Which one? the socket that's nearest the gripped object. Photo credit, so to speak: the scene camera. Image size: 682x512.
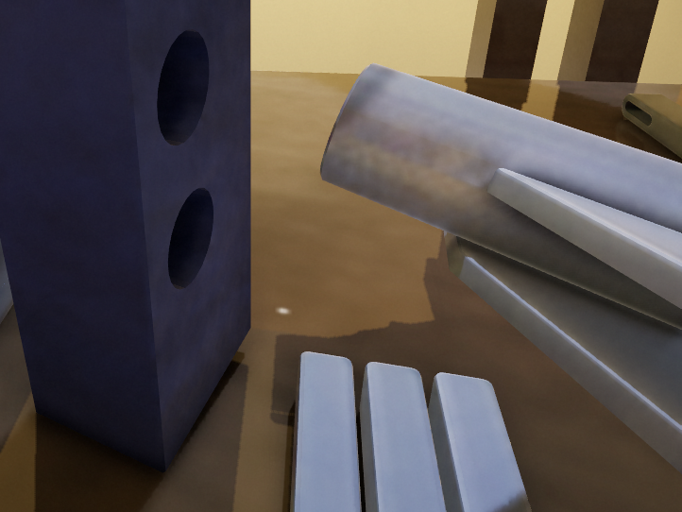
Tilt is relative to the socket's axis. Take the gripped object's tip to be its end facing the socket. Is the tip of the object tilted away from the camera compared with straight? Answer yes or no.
no
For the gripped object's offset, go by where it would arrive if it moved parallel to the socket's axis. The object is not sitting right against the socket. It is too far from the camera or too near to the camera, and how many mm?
Too far from the camera, by 1 mm.
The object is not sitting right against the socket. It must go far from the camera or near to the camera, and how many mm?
Near to the camera, by 1 mm.
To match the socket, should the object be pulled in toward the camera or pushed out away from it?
Pulled in
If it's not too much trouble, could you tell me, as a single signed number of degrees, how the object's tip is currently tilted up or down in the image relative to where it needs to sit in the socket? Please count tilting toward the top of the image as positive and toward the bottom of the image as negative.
+12°
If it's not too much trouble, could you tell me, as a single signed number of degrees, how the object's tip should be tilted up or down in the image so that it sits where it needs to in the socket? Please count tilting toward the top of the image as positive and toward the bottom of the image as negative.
-12°
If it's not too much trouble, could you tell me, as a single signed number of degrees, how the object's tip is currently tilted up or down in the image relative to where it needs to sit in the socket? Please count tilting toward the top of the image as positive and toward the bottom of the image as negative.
+12°
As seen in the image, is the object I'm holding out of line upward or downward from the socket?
downward
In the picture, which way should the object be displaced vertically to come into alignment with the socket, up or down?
Up
